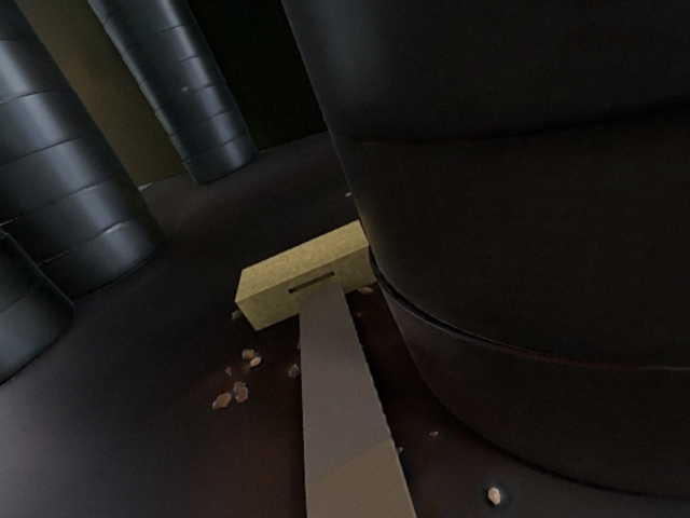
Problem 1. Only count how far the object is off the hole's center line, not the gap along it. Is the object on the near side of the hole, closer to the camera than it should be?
No

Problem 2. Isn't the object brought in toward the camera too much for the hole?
No

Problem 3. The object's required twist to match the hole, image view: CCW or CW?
CW

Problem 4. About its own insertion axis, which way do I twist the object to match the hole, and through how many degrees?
Clockwise, through 8 degrees.

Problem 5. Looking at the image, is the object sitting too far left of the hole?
No

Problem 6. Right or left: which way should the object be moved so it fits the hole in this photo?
left

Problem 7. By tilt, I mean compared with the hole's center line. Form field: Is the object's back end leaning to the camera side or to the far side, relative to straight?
The back end leans 7° to the camera side.

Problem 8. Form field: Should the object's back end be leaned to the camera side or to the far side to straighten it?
The back end should be leaned 7° to the far side.
